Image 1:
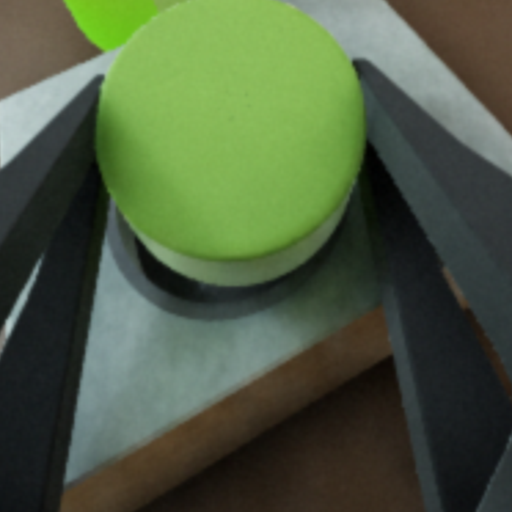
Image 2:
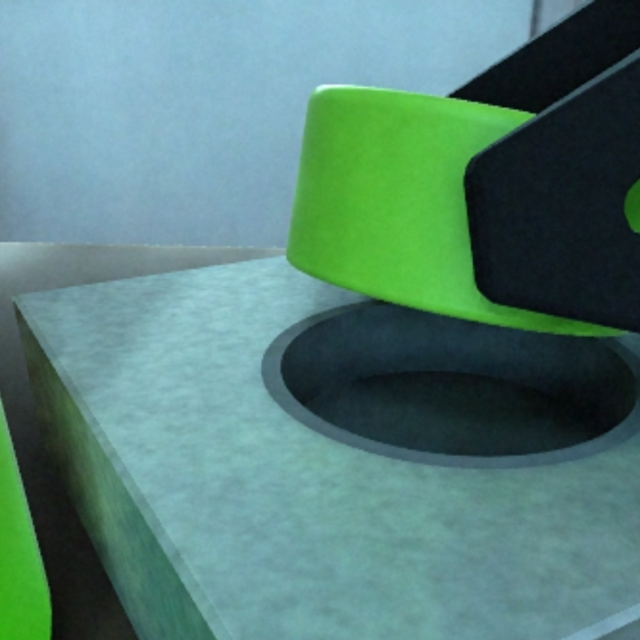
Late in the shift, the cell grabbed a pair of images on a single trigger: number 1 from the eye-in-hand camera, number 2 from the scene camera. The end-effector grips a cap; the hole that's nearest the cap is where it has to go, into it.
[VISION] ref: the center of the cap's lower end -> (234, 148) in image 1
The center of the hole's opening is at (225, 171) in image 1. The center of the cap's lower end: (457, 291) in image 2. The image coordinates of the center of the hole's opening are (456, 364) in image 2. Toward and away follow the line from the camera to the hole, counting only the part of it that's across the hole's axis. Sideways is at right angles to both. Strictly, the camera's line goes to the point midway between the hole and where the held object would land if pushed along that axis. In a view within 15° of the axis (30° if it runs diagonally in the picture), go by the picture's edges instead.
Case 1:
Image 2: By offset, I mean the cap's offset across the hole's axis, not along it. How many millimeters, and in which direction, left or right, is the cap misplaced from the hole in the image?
0.9 mm, left
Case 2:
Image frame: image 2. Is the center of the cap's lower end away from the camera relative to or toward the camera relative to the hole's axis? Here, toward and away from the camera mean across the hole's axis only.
away
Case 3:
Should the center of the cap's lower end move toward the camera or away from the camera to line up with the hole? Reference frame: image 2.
toward
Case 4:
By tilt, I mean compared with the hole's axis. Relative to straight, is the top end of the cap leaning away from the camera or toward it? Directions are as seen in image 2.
It leans 12.6 degrees away from the camera.
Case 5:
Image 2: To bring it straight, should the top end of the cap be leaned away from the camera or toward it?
Lean it 12.6 degrees toward the camera.
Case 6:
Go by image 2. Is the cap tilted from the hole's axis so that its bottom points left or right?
left
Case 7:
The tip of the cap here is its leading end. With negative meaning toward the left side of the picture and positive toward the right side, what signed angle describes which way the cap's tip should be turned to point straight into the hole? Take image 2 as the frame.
+7.3°
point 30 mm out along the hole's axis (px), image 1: (188, 89)
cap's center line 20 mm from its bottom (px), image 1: (229, 107)
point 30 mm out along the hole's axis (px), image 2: (478, 138)
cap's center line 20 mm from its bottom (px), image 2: (491, 139)
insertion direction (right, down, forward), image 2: [-0.03, 0.85, 0.53]
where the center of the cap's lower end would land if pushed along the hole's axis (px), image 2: (451, 352)
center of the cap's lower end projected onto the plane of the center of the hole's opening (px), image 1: (243, 170)
